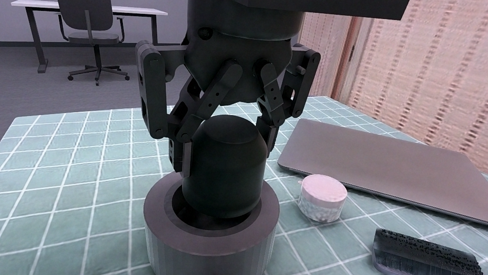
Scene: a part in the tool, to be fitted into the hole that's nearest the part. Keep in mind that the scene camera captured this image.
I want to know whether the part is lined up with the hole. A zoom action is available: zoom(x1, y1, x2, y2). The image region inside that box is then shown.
zoom(130, 100, 290, 260)
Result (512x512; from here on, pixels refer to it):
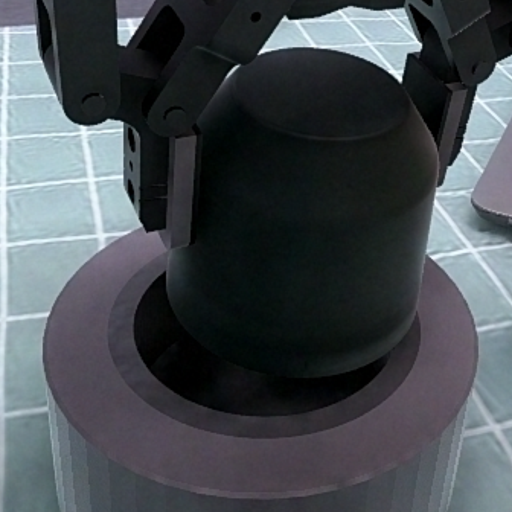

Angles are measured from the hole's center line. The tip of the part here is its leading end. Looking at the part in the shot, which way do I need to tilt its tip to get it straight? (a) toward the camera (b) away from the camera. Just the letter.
a

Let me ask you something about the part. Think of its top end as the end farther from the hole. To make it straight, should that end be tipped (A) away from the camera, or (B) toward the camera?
A

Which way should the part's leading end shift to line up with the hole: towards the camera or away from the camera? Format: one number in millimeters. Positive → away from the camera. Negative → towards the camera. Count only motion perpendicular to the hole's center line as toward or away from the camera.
-10.0

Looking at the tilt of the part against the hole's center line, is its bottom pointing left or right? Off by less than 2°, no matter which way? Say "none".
left

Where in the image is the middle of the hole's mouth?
[267, 316]

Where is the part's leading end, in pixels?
[294, 277]

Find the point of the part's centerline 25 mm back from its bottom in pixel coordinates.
[303, 213]

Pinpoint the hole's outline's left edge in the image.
[135, 311]

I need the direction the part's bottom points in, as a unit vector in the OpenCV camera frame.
[-0.15, 0.83, 0.53]

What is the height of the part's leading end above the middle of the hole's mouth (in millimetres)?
7.1

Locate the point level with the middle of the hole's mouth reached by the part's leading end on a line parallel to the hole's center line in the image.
[293, 295]

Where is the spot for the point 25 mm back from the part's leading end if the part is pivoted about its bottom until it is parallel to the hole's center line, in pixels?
[299, 208]

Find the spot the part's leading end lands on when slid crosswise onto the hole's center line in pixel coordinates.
[268, 297]
